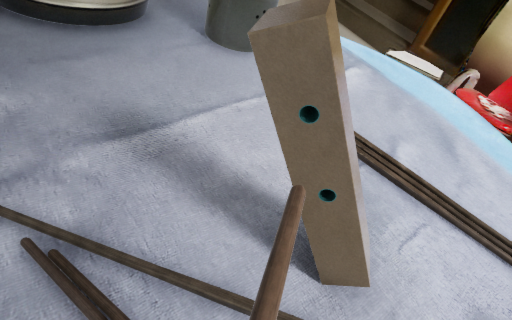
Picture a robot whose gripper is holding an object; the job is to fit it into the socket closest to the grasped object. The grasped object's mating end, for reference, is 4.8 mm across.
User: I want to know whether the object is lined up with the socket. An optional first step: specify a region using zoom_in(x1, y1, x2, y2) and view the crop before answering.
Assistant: zoom_in(190, 70, 390, 270)
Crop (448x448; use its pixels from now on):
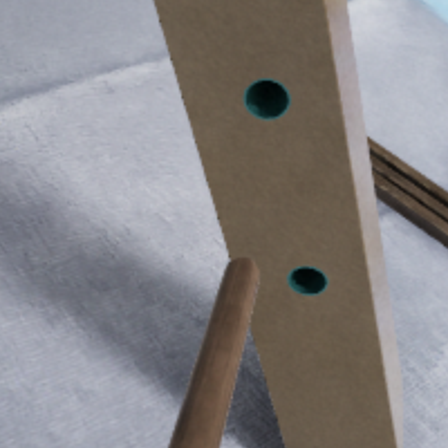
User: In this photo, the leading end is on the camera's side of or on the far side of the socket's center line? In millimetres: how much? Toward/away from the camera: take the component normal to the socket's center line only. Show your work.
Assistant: Leading end at [244, 266], socket at [266, 99]
Gap along the axis ≈ 37.4 mm
Pushed straight in, it lands at [277, 117]
Its miss has a component of 15.0 px away from the camera
Scale that way ≈ 5.25 px/mm
Offset = 15.0 / 5.25 = 2.9 mm
Answer: 2.9 mm to the far side
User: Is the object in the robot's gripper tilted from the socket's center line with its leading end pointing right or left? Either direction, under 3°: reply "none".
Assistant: none
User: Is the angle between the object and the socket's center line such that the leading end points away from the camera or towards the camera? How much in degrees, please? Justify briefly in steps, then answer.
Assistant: If it were straight, the object would be seen about 43° from end-on
It's seen about 40° from end-on
Its tail end leans 43 - 40 = 3° towards the camera, so its leading end points away from the camera
Answer: 3° away
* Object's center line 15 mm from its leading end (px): [221, 349]
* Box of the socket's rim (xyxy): [245, 80, 288, 118]
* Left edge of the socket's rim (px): [245, 95]
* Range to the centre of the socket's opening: 12.3 cm
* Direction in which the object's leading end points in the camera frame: [0.28, -0.55, 0.79]
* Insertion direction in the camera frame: [0.25, -0.60, 0.76]
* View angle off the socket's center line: 30°
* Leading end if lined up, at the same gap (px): [229, 245]
